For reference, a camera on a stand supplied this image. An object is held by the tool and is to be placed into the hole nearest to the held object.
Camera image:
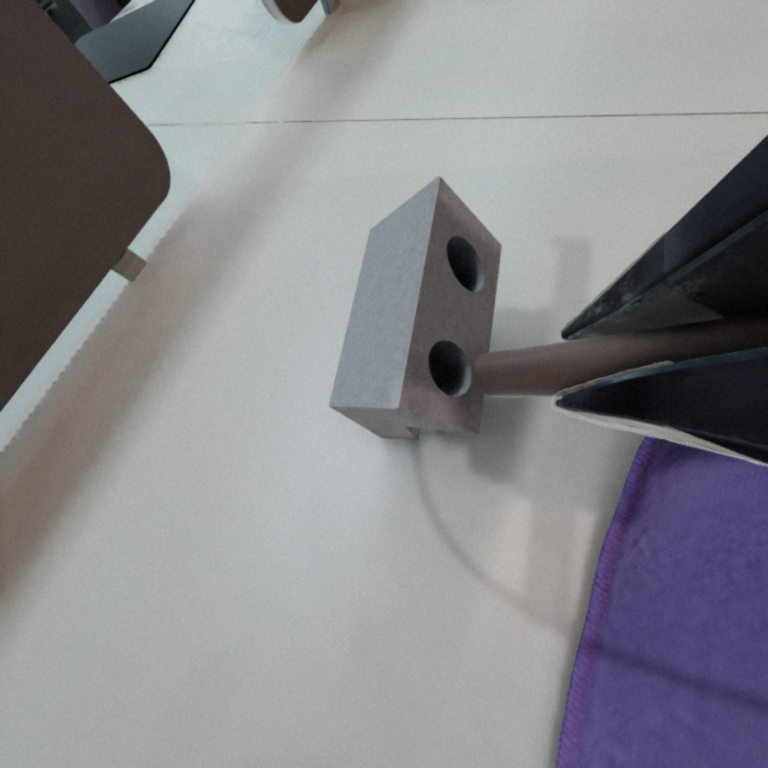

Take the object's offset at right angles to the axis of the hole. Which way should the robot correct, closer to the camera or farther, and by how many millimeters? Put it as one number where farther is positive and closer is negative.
-9.1 mm

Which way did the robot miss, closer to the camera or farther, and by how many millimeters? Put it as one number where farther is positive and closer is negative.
+9.1 mm

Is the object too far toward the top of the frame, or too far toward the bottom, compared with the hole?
Too far toward the bottom

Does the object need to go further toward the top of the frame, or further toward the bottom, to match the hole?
Further toward the top
